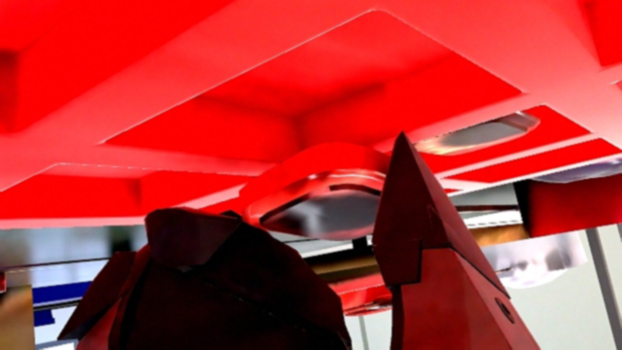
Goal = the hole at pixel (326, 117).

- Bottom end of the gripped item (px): [336, 178]
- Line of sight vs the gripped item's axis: 68°
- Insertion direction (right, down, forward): [-0.16, -0.97, 0.19]
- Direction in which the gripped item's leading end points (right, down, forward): [-0.14, -0.91, 0.39]
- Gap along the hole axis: 6.1 mm
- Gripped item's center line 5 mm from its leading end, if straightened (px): [340, 200]
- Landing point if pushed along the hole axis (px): [331, 151]
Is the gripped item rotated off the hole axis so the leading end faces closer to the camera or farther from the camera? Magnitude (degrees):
Farther, 12°
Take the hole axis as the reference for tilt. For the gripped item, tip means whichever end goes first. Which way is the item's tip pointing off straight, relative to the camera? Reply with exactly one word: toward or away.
away
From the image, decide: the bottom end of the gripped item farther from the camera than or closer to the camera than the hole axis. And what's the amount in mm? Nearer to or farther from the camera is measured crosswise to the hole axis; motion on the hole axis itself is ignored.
Farther, 26.3 mm
